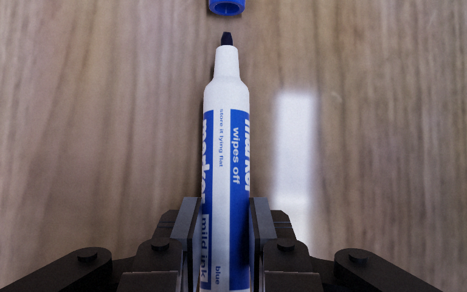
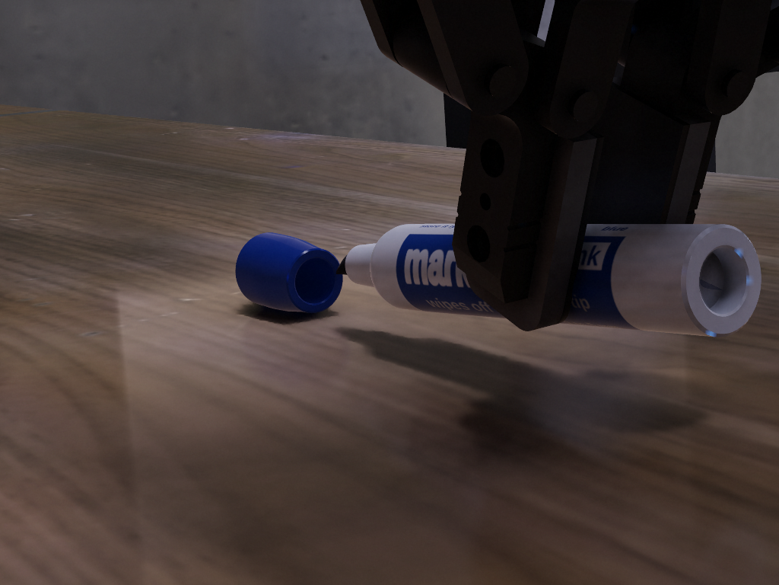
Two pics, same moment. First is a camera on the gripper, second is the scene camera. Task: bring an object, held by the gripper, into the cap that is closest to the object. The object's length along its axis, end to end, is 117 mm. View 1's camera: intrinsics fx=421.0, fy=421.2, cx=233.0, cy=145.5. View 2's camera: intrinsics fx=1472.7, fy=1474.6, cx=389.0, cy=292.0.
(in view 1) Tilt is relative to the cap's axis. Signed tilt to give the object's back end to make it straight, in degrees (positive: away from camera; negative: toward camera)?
+5°
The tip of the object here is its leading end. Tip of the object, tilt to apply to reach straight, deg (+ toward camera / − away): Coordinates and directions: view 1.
5°
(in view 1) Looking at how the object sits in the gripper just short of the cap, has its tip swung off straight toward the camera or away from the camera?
Its tip has swung 5° away from the camera.
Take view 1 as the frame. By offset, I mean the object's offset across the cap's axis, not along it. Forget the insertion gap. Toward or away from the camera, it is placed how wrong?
Too much toward the camera
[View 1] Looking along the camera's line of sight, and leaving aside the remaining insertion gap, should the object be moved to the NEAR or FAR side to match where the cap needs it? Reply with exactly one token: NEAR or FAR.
FAR
